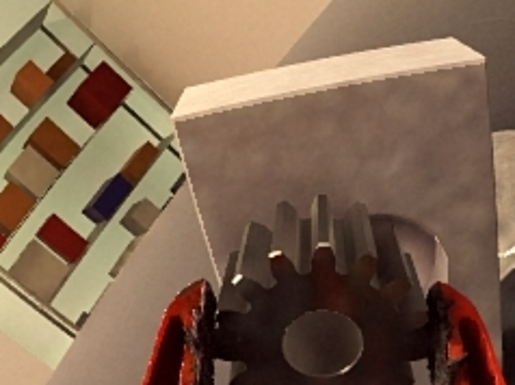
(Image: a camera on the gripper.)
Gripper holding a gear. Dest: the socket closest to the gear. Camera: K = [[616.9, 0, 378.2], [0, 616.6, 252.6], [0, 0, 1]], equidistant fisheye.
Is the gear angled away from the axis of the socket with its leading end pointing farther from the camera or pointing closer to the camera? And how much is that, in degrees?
Farther, 4°
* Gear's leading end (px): (320,282)
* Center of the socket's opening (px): (376,281)
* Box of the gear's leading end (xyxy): [227, 193, 412, 357]
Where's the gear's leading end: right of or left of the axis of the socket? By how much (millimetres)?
Left, 14.1 mm
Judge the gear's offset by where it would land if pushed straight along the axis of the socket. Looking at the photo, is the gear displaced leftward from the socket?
Yes
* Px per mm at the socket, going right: 3.3
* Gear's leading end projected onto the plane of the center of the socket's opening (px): (308,210)
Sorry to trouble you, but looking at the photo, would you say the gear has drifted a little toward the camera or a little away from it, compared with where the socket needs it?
toward
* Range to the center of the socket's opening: 18.7 cm
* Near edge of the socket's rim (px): (361,215)
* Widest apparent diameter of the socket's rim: 149 px
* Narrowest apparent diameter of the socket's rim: 125 px
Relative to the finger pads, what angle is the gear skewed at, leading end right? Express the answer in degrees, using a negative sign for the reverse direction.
0
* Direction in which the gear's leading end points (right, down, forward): [-0.10, -0.44, 0.89]
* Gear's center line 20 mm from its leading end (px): (321,330)
